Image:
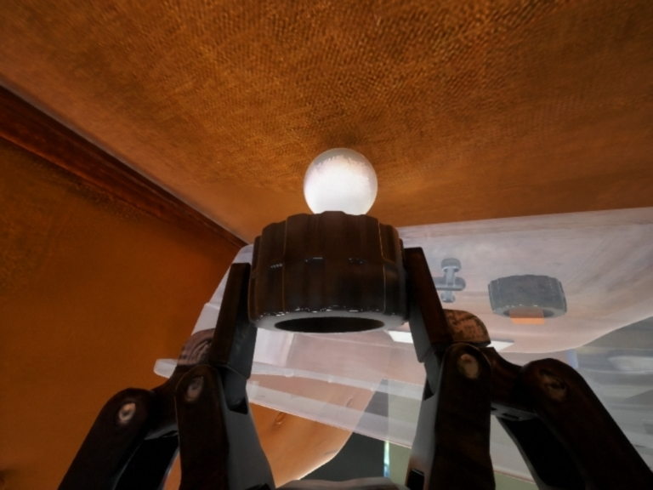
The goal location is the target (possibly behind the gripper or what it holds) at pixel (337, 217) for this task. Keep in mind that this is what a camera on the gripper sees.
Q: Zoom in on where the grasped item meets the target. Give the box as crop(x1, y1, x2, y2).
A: crop(190, 160, 410, 380)
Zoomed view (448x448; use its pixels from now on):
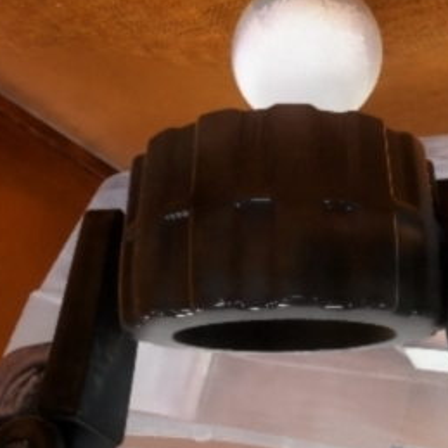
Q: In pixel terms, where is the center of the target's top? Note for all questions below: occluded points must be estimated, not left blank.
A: (300, 117)
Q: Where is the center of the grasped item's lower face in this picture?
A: (281, 181)
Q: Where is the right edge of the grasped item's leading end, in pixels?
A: (426, 181)
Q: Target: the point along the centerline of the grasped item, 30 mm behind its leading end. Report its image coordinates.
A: (284, 329)
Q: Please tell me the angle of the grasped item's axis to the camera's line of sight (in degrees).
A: 65.0°
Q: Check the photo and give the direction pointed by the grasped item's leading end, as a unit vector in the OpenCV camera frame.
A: [-0.01, -0.90, 0.44]
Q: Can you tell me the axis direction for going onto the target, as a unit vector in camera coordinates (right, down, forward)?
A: [0.10, -0.90, 0.44]
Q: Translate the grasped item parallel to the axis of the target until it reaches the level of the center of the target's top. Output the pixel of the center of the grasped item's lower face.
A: (289, 110)
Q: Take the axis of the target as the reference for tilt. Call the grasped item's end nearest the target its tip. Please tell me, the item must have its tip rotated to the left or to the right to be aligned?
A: To the right.
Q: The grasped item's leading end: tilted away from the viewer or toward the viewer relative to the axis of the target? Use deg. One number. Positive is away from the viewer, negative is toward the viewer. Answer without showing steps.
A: 0.2
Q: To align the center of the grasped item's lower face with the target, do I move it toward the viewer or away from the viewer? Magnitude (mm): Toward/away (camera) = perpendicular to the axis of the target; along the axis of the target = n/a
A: Away, 2.6 mm
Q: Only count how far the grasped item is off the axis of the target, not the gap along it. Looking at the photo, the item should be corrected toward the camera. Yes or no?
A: No
